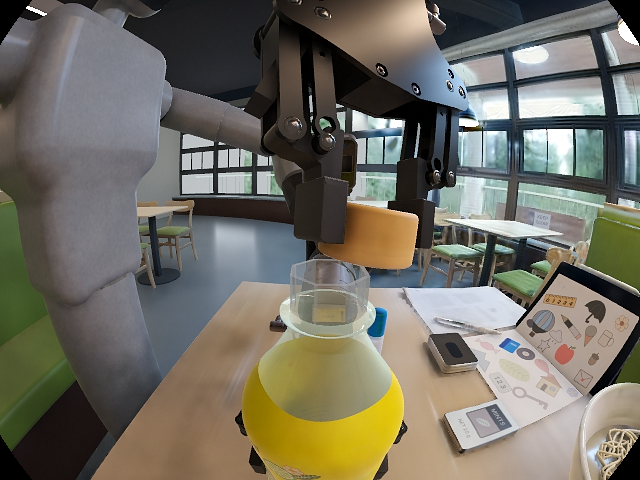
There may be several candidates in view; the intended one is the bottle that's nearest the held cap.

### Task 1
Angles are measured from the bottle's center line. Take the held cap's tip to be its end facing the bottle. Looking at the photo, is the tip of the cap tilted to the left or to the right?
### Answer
To the left.
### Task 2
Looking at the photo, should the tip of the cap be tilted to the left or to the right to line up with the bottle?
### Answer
To the right.
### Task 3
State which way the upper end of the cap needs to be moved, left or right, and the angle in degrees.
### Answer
Left, 6 degrees
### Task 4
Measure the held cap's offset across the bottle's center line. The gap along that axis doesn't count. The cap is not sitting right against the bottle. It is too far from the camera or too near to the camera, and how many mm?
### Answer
Too far from the camera, by 6 mm.
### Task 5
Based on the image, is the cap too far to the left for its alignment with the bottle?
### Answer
No
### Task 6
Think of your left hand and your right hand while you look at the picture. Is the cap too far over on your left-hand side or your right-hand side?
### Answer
It's too far over on the right-hand side.
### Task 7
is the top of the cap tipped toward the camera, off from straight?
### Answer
no
